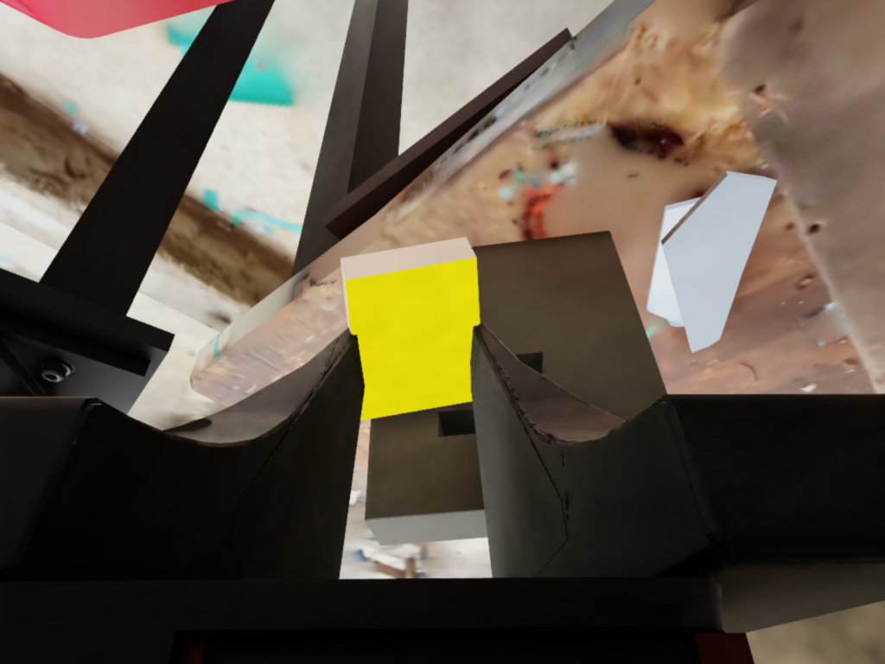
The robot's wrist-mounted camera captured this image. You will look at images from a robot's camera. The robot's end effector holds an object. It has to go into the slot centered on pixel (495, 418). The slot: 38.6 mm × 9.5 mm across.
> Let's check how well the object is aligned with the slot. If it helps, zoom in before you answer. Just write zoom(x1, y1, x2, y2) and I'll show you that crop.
zoom(290, 170, 670, 550)
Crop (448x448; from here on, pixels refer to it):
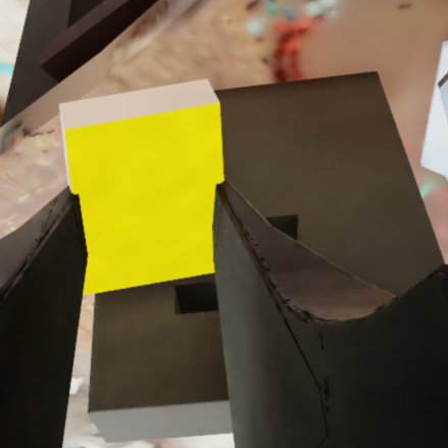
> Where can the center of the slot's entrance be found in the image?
x=242, y=293
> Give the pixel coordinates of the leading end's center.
x=153, y=269
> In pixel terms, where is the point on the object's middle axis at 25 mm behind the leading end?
x=155, y=198
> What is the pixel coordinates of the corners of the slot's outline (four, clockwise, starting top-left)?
x=173, y=285, x=308, y=272, x=314, y=301, x=174, y=314
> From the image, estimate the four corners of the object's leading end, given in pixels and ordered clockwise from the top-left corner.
x=77, y=268, x=218, y=245, x=228, y=270, x=82, y=295
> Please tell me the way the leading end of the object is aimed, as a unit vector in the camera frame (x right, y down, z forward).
[-0.05, 0.74, 0.67]
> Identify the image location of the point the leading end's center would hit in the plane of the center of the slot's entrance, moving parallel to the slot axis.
x=165, y=310
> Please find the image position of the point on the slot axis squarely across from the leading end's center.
x=238, y=251
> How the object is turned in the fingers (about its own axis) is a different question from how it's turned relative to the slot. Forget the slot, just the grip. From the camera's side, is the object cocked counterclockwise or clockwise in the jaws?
counterclockwise
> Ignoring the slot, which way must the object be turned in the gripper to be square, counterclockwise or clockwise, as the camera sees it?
It must be turned clockwise in the gripper.
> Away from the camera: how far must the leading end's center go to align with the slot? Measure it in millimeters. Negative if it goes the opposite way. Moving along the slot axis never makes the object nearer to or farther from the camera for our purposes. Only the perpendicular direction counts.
0.6
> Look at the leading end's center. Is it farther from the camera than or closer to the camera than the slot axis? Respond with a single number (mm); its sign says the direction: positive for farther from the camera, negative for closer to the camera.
-0.6
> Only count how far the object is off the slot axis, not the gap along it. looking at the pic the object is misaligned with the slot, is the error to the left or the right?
to the left
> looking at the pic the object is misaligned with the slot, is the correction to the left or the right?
to the right
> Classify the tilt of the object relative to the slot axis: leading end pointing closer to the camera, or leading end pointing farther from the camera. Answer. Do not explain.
closer
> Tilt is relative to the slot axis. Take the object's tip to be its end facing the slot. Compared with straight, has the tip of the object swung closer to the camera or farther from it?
closer
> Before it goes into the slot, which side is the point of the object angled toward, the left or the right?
It's angled toward the left.
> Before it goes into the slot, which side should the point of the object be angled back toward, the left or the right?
It should be angled back toward the right.
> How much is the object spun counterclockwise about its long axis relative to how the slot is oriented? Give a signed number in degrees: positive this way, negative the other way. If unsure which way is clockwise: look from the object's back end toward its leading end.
13
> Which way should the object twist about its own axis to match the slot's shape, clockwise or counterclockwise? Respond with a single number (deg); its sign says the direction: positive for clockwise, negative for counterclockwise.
13
